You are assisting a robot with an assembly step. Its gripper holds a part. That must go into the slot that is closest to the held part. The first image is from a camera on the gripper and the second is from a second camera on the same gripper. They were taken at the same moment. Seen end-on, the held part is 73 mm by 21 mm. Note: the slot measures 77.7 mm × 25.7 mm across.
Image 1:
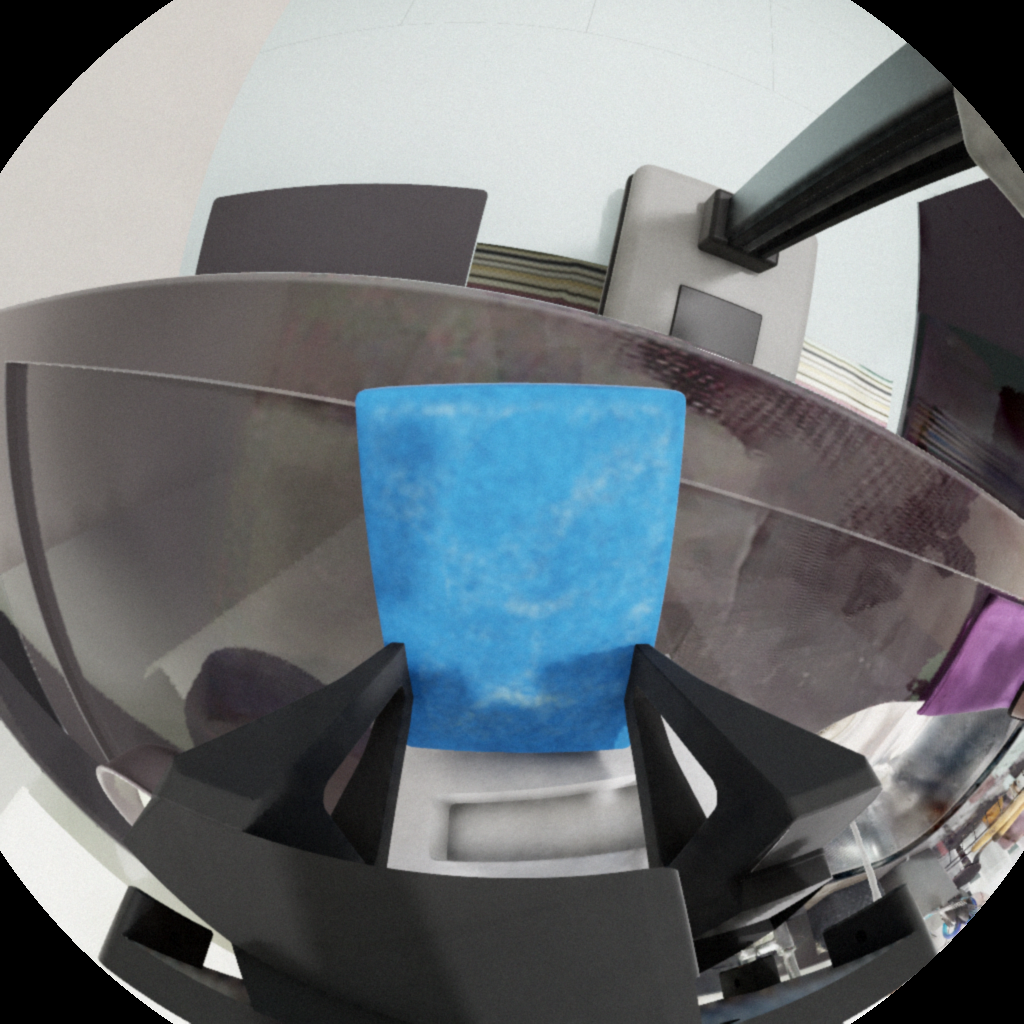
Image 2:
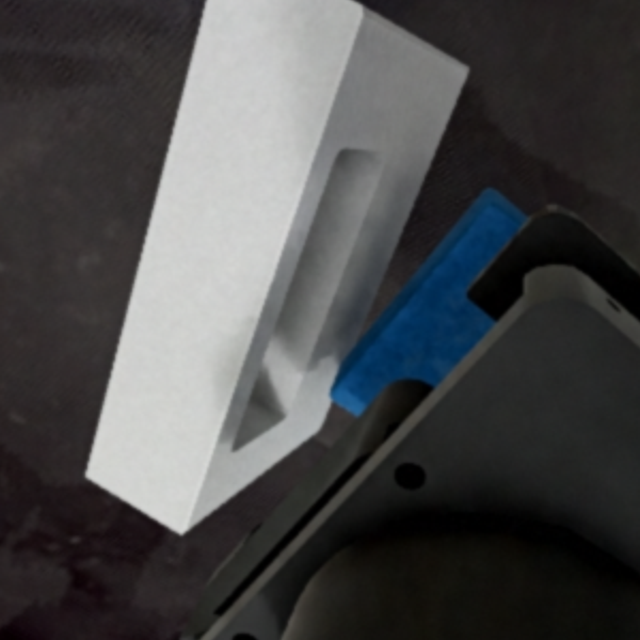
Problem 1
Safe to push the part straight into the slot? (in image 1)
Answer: Not yet. Swing the part's tail end 15° to the left and 19° toward the bottom of the picture, pivoting on its leading end. Move the part 4.3 mm to the right and 30.4 mm toward the bottom of the picture. Then push it straight in.

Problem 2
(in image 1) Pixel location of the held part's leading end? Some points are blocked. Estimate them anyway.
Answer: (518, 732)

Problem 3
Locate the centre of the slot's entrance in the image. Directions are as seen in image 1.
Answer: (541, 823)

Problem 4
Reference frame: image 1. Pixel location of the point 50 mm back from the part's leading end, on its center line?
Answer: (519, 607)

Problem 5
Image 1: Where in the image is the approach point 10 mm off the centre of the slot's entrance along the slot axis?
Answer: (534, 818)

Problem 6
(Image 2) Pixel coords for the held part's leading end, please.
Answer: (405, 292)

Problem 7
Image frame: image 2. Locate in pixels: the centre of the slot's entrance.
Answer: (308, 306)

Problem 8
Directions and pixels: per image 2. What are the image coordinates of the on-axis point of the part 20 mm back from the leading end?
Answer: (460, 334)

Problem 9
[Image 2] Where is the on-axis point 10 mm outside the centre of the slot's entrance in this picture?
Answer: (344, 326)

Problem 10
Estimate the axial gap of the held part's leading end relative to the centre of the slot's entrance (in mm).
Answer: 11.8 mm

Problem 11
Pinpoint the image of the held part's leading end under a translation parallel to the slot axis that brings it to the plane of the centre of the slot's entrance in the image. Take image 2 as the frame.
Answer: (368, 272)

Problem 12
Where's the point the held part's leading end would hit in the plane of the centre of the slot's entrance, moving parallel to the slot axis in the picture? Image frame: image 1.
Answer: (526, 743)

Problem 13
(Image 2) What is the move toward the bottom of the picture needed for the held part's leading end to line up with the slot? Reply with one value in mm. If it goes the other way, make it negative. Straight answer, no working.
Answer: 15.1

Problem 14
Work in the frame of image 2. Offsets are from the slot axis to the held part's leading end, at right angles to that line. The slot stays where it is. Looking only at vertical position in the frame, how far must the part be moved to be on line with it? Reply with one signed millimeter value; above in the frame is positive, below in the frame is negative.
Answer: -15.1 mm
